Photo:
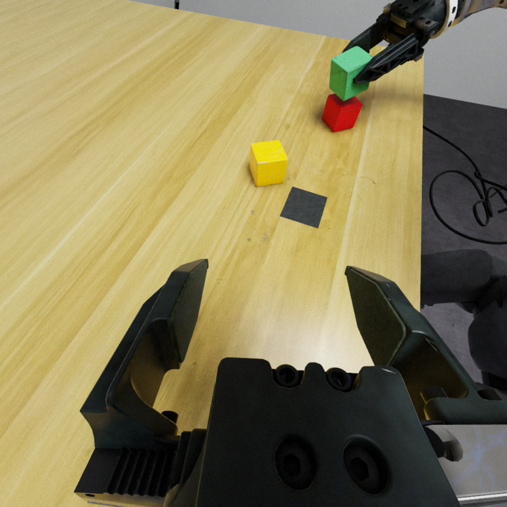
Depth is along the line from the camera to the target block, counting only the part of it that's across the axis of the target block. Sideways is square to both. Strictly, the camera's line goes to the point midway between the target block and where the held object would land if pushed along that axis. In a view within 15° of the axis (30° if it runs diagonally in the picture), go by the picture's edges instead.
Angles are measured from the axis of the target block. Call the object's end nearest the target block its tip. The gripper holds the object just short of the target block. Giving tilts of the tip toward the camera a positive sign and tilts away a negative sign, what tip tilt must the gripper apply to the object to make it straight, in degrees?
+11.0°
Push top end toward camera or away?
away
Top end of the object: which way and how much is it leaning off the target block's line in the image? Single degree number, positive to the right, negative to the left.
-11.1°
